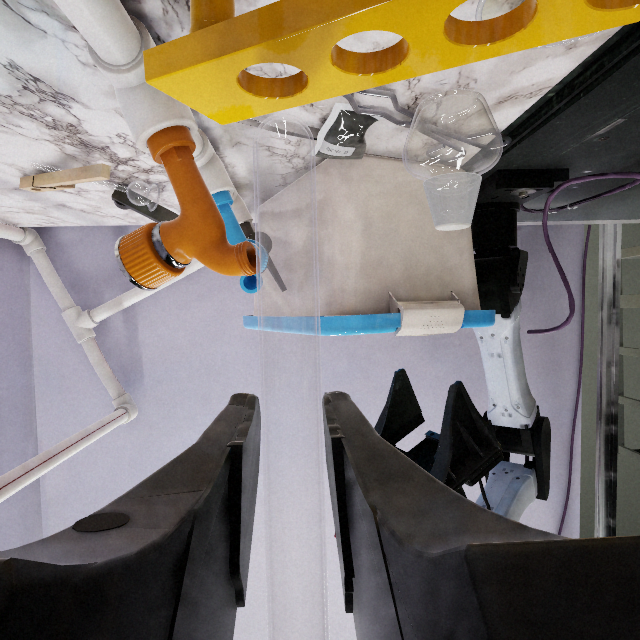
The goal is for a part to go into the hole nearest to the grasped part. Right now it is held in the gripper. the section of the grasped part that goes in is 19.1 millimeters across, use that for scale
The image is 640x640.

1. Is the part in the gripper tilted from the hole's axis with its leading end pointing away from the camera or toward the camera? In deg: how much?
Away, 0.7°
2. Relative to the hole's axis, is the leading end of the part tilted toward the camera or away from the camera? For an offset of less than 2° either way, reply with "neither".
neither
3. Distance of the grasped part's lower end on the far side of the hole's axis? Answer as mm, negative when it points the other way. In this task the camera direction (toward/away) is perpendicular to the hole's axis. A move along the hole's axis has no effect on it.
0.0
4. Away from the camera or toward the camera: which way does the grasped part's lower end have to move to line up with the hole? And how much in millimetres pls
0.0 mm
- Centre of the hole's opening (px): (273, 82)
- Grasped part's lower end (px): (282, 116)
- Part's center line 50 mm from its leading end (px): (287, 275)
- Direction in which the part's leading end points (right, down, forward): [-0.03, -1.00, -0.01]
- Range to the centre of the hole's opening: 16.2 cm
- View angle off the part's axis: 66.4°
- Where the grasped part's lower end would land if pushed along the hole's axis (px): (281, 82)
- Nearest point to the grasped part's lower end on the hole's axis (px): (274, 116)
